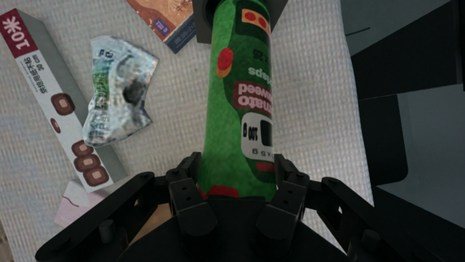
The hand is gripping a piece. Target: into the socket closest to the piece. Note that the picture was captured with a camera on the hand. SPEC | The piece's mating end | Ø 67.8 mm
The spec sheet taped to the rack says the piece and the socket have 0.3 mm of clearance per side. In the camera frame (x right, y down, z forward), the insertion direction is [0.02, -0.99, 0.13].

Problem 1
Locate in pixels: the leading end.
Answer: (241, 22)

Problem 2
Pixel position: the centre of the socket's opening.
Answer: (234, 15)

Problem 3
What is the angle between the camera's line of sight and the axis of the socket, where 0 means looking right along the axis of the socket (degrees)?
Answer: 47 degrees

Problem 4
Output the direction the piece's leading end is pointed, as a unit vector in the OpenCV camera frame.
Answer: [0.04, -0.96, 0.28]

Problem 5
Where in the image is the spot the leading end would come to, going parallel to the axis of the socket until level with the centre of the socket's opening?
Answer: (241, 17)

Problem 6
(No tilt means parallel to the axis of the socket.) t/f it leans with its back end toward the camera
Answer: true

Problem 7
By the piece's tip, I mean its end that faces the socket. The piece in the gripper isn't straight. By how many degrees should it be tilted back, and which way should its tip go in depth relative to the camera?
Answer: 9°, tip toward the camera

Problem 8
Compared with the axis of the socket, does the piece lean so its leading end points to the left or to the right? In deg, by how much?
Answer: right, 1 degree

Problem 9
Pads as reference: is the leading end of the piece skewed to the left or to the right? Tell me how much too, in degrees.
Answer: right, 1 degree
